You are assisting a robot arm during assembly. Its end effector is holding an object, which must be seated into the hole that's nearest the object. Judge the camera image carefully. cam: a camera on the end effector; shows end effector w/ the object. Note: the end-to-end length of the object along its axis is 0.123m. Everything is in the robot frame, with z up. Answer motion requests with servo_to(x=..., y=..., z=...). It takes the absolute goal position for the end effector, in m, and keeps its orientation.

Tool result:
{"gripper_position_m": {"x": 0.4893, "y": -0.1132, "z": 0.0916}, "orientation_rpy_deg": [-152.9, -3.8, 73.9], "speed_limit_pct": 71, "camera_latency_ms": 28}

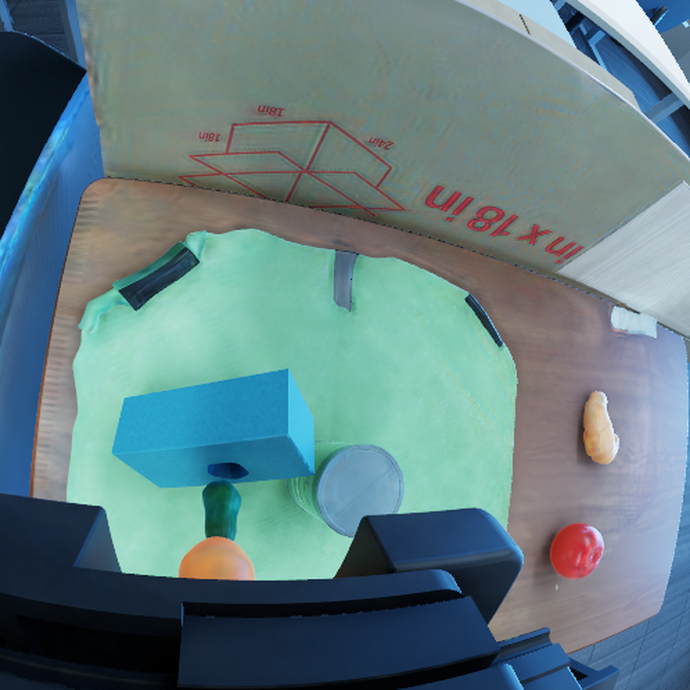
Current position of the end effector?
{"x": 0.4893, "y": -0.1132, "z": 0.0916}
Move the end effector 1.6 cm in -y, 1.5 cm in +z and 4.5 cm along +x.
servo_to(x=0.5343, y=-0.1292, z=0.1066)
